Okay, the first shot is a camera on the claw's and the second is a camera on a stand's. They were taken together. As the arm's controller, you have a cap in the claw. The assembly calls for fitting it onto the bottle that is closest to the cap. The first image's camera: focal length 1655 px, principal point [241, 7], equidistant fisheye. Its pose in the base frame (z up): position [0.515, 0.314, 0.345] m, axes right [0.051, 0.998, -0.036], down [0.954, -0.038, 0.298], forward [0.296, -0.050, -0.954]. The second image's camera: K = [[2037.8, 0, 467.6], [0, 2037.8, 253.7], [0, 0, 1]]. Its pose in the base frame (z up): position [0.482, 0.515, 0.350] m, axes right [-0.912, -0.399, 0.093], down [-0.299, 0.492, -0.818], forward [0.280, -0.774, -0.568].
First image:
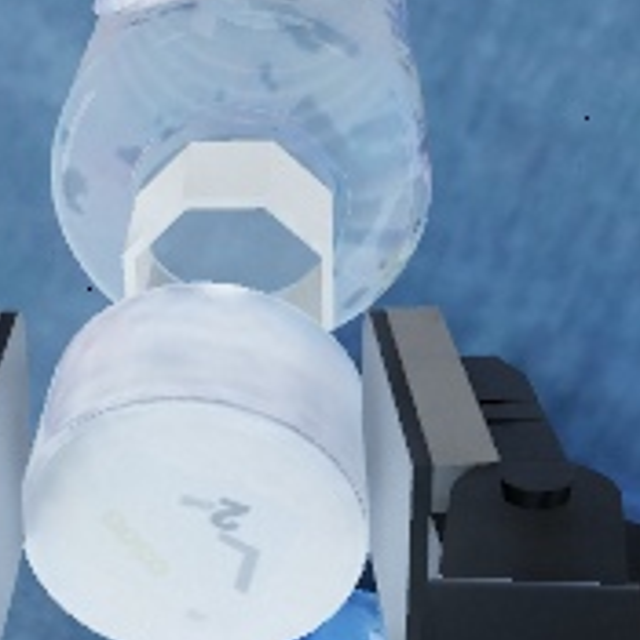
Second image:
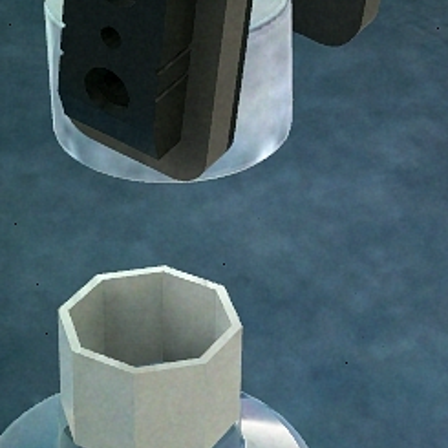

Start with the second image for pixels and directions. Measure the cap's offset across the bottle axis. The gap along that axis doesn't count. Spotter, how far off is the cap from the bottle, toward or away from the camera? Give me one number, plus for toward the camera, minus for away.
+2 mm

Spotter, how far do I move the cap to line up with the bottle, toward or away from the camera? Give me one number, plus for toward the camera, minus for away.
-2 mm

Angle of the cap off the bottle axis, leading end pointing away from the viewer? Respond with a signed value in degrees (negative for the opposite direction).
-4

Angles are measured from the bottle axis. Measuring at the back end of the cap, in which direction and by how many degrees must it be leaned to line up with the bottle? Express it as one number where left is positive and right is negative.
-3°

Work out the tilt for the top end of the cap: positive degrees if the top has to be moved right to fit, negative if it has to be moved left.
+3°

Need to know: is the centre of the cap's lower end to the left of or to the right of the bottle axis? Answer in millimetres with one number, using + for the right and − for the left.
3

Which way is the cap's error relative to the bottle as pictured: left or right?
Right
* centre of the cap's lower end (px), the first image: [209, 411]
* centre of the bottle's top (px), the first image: [227, 291]
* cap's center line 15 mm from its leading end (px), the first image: [197, 500]
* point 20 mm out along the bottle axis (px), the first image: [219, 372]
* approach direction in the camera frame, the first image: [0.04, -0.30, 0.95]
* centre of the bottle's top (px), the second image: [150, 316]
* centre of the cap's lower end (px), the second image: [173, 129]
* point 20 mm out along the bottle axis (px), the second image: [151, 205]
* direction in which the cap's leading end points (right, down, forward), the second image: [-0.04, 0.85, 0.52]
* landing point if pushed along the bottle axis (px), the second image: [171, 322]
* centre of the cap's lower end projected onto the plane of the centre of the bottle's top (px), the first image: [224, 267]

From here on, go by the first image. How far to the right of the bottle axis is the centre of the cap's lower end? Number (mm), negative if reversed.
-1

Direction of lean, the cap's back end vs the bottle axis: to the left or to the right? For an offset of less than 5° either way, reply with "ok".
ok
